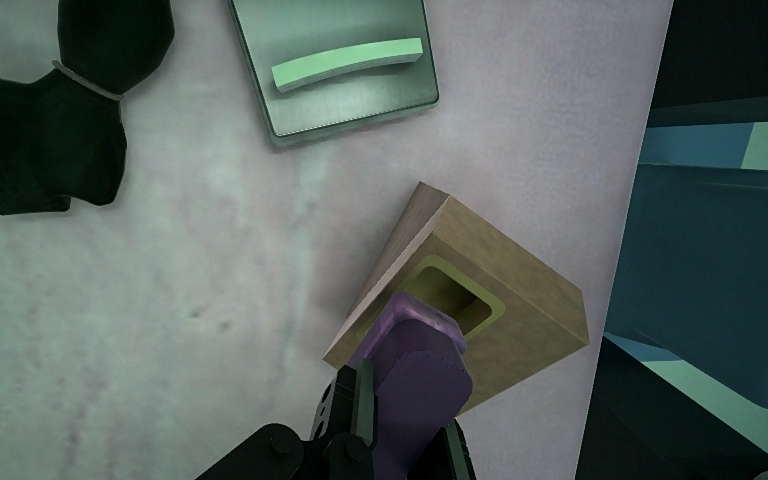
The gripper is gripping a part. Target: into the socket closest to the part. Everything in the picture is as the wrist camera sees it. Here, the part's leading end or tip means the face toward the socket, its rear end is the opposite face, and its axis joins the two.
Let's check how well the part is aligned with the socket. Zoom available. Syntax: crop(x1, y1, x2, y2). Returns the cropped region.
crop(290, 190, 550, 450)
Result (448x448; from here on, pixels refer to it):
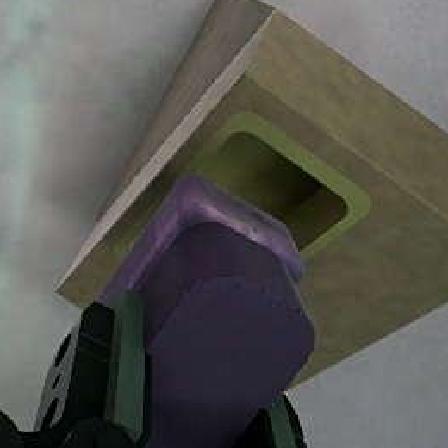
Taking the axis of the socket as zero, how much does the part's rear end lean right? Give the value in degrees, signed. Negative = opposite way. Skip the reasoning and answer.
+17
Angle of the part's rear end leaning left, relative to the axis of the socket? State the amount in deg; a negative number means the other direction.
-17
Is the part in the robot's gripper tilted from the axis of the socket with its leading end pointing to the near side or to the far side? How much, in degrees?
24 degrees to the far side
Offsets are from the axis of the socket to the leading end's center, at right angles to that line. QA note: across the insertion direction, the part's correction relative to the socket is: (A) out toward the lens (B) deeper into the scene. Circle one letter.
A
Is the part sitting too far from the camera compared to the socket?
Yes
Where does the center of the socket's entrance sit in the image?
(226, 231)
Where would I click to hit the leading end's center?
(171, 294)
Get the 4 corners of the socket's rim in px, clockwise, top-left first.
(240, 124), (356, 208), (216, 315), (123, 250)
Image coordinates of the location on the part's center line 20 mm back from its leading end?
(177, 346)
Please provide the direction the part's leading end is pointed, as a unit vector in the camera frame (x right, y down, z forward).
[-0.05, -0.25, 0.97]
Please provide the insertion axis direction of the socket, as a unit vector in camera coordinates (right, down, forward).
[0.34, -0.51, 0.79]
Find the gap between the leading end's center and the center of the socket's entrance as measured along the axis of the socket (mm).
25
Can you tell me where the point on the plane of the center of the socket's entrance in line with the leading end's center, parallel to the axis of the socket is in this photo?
(200, 226)
